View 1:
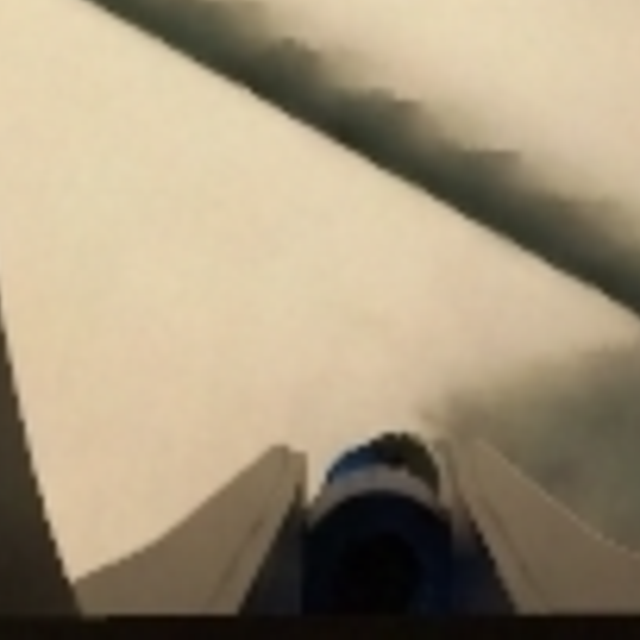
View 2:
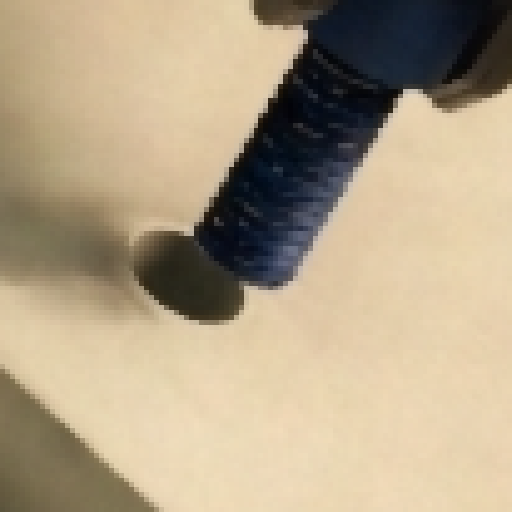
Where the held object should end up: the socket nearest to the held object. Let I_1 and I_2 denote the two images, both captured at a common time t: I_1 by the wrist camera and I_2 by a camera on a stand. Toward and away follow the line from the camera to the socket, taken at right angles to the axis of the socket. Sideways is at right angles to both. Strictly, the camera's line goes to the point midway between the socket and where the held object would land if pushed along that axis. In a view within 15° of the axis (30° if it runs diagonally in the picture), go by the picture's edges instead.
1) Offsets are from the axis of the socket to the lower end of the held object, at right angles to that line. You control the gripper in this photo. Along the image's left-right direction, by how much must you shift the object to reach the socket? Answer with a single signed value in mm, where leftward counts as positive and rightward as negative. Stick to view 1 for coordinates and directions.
-2.6 mm

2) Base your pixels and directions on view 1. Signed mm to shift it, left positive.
-2.6 mm

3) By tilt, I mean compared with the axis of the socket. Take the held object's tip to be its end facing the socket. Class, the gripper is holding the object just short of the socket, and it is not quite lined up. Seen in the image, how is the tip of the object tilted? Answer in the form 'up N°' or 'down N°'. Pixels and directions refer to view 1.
up 11°
